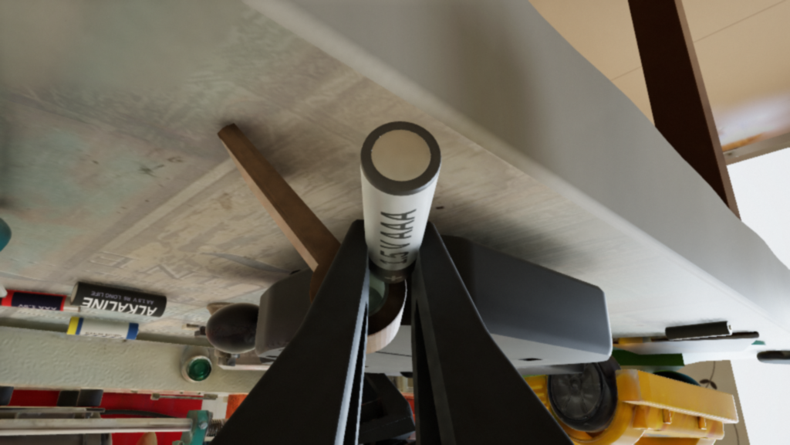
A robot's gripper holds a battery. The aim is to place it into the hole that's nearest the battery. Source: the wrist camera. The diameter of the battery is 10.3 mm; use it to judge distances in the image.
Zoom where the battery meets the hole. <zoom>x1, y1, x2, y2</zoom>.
<zoom>280, 200, 460, 380</zoom>
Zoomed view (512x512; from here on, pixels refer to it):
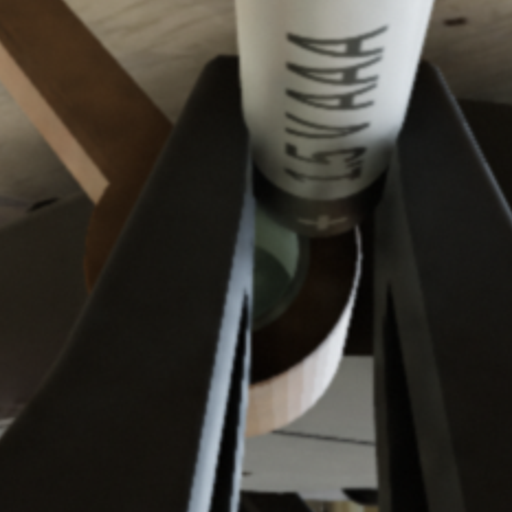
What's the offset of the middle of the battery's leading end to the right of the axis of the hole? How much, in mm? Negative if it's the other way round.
7
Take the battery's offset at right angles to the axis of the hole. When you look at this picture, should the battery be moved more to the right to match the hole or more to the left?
left
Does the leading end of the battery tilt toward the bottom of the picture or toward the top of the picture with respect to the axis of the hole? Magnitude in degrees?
Down, 1 degree
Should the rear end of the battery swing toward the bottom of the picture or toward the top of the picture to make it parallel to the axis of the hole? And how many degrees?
Down, 1 degree
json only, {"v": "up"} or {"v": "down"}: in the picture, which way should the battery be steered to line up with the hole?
{"v": "down"}
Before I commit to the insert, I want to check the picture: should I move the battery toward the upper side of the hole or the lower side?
Move it toward the lower side in the picture.
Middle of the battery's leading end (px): (317, 176)
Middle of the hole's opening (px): (222, 250)
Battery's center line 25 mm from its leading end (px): (329, 42)
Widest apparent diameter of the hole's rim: 152 px
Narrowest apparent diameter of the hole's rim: 146 px
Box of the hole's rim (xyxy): [147, 178, 297, 325]
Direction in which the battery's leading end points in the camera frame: [-0.03, 0.38, 0.92]
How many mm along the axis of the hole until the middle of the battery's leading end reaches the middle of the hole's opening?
Unclear when looking along the axis: roughly 2 to 13 mm. A look from the side would settle it.
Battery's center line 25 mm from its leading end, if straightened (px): (326, 47)
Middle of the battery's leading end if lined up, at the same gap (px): (218, 229)
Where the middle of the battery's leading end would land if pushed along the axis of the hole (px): (315, 199)
